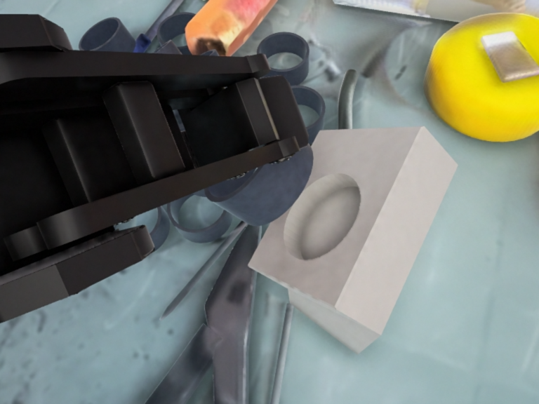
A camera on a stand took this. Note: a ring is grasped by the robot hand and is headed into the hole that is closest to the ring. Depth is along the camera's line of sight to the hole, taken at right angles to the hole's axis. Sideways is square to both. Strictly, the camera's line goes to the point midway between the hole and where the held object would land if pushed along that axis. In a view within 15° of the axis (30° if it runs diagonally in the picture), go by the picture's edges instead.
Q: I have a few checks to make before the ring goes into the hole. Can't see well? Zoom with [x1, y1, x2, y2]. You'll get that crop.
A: [190, 100, 440, 350]
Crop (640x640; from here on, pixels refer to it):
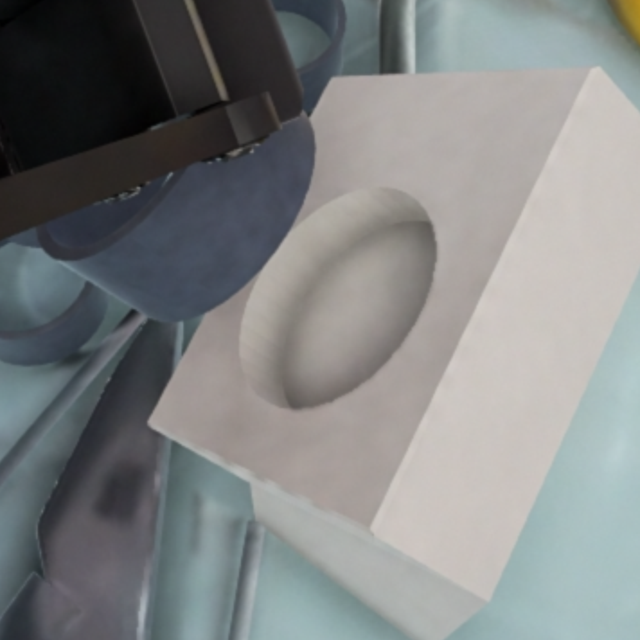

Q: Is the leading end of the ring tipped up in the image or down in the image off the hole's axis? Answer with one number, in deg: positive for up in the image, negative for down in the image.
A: 0

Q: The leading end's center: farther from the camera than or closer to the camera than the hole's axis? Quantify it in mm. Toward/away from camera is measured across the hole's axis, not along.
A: 3 mm closer

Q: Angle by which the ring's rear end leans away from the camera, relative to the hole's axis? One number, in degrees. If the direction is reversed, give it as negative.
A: -1
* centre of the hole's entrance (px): [331, 294]
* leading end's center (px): [215, 206]
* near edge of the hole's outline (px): [400, 345]
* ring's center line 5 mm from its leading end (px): [184, 184]
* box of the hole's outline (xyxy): [239, 186, 436, 408]
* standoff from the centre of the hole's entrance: 23 mm
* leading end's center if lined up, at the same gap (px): [203, 199]
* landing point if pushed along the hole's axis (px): [344, 302]
